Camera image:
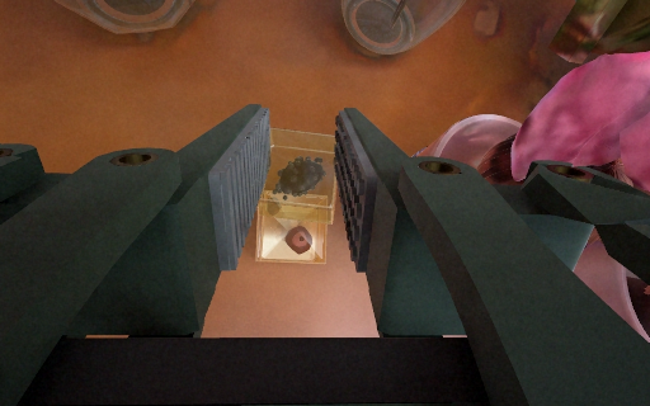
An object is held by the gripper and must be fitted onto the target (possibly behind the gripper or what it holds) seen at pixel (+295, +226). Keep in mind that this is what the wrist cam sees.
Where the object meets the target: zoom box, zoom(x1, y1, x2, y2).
zoom(130, 50, 400, 320)
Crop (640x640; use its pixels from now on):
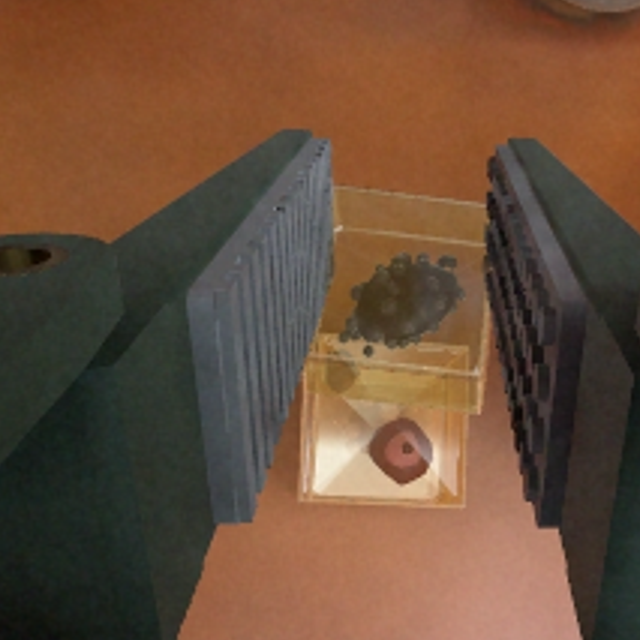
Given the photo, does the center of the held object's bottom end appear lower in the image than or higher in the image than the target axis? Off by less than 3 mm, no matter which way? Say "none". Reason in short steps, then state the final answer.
Leading end at (405, 317), target at (392, 420)
Gap along the axis ≈ 16.8 mm
Pushed straight on, it lands at (389, 339)
Its miss has a component of 80.6 px toward the top of the picture
Scale that way ≈ 5.16 px/mm
Offset = 80.6 / 5.16 = 15.6 mm
=> higher
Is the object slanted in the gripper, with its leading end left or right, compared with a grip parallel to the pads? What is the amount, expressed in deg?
0 deg
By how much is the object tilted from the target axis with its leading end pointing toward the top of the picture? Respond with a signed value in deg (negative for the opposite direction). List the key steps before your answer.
Leading end at (405, 317)
10 mm back along its center line: (404, 292)
If it were straight, that would be at (416, 300)
The difference has a component of 8.4 px toward the top of the picture
At about 6.04 px/mm, that's 8.4 / 6.04 = 1.4 mm
Its rear end leans asin(1.4 / 10) = 8° that way, so its leading end points toward the bottom of the picture
=> -8
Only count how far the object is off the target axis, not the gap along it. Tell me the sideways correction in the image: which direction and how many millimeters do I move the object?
Right, 0.9 mm
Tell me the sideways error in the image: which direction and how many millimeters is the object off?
Left, 0.9 mm
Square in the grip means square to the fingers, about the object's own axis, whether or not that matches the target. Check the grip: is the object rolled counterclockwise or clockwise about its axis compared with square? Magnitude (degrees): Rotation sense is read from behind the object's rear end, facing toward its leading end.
clockwise, 6 deg
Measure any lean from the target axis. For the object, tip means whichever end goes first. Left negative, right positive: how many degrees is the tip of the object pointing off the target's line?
11°
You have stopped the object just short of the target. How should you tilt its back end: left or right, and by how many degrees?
Right, 11°
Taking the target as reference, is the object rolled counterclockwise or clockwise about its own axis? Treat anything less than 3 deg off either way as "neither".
clockwise
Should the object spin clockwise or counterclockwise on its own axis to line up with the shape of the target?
counterclockwise
